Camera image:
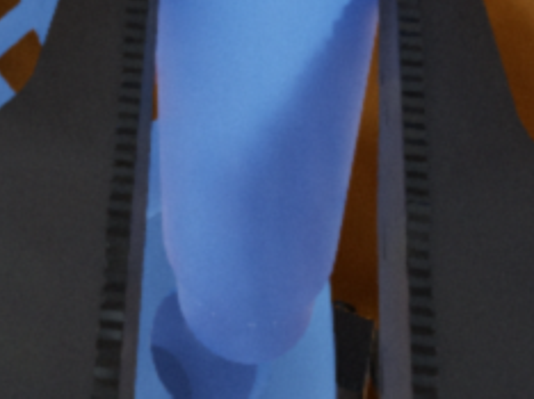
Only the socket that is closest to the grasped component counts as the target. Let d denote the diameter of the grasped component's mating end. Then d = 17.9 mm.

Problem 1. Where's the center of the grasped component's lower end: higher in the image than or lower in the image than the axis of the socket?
Higher
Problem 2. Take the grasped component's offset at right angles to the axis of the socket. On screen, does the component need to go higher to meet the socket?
No
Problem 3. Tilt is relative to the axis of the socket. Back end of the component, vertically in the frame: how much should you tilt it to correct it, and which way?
10°, down
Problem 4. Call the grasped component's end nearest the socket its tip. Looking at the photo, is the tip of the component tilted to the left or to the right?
To the right.
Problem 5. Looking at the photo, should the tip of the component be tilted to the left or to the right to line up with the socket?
To the left.
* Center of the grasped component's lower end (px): [245, 290]
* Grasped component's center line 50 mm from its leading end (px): [256, 120]
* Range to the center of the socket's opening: 24.1 cm
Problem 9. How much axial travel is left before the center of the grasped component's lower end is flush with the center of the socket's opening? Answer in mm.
Unclear when looking along the axis: about 22 to 47 mm. A look from the side would help.
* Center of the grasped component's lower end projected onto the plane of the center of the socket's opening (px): [203, 327]
